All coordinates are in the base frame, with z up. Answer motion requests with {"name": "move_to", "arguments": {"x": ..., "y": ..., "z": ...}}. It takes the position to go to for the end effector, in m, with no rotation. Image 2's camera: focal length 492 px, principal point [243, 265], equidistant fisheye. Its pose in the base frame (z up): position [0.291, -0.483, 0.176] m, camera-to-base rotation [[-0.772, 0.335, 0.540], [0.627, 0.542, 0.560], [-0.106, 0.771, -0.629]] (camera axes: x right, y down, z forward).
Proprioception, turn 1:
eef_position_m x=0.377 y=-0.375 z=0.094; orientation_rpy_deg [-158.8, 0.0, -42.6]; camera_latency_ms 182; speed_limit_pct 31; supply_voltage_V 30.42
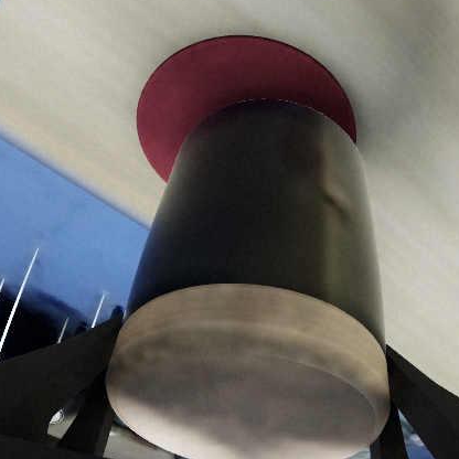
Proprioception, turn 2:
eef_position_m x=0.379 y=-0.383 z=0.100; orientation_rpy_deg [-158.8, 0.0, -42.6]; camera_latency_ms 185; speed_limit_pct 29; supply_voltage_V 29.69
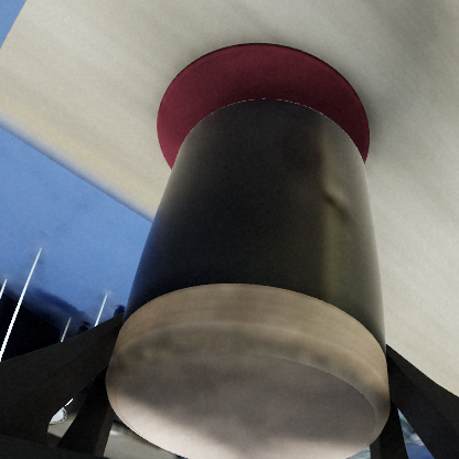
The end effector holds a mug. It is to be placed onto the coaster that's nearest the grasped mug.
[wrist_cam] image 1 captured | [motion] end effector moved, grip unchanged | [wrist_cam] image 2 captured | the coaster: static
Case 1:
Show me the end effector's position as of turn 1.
x=0.377 y=-0.375 z=0.094
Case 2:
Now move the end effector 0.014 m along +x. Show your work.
Now at x=0.379 y=-0.383 z=0.100
Move by x=0.014 y=0.000 z=0.000
x: 0.379 + 0.014 = 0.393
y: -0.383 + 0.000 = -0.383
z: 0.100 + 0.000 = 0.100
Final answer: {"name": "move_to", "arguments": {"x": 0.393, "y": -0.383, "z": 0.100}}
